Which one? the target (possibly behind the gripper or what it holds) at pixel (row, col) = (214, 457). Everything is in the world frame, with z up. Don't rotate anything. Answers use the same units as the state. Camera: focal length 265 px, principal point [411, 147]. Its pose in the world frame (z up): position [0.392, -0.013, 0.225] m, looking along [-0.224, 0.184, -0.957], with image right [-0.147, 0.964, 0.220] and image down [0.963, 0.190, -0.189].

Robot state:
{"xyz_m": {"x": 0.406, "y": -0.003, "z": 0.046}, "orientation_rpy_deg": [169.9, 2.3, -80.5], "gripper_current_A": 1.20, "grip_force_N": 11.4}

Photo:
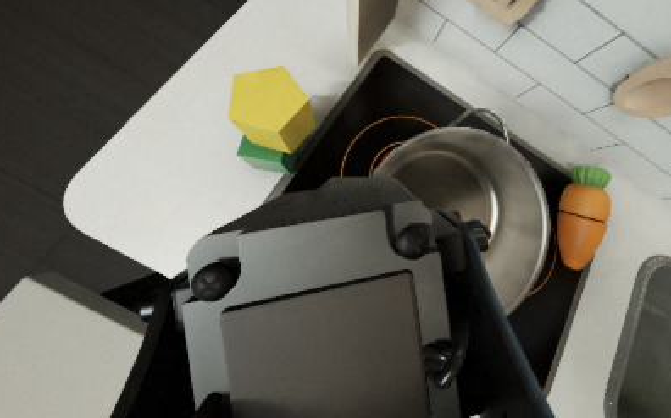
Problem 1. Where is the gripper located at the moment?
{"x": 0.406, "y": -0.003, "z": 0.046}
